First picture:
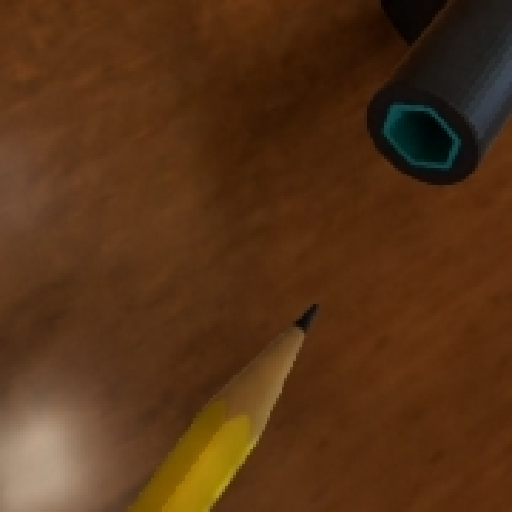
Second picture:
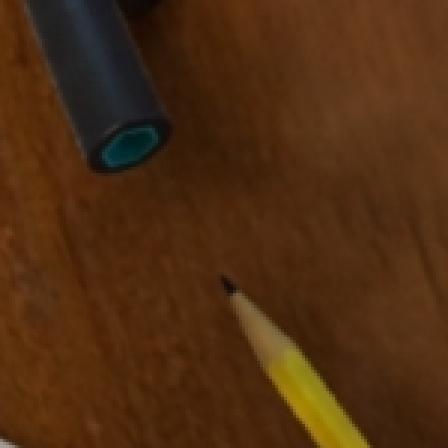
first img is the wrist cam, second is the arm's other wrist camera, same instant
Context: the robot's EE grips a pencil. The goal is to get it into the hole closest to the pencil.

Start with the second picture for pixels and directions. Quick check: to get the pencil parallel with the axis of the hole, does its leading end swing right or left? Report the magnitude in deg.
Right, 8 degrees
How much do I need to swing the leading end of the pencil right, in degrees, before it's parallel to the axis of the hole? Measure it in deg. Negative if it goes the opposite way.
+8
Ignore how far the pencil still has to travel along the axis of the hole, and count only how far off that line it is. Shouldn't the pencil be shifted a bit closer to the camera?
Yes
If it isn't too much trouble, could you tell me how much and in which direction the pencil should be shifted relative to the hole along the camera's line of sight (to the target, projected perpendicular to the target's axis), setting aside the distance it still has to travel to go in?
1.4 mm toward the camera
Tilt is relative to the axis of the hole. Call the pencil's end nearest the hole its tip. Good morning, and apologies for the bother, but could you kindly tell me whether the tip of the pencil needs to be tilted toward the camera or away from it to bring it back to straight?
Away
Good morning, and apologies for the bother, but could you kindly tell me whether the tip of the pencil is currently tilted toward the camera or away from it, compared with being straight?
Toward
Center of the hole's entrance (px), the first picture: [420, 136]
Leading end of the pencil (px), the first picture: [316, 304]
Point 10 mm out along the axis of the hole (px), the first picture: [388, 181]
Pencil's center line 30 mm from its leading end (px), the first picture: [174, 503]
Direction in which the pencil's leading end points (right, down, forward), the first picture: [0.57, -0.65, 0.50]
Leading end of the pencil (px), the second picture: [220, 273]
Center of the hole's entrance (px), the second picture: [130, 147]
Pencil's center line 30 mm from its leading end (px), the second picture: [320, 413]
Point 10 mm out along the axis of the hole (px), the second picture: [150, 192]
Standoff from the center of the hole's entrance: 29.3 mm
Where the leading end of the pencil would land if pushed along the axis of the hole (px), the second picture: [155, 138]
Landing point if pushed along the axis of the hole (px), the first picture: [418, 163]
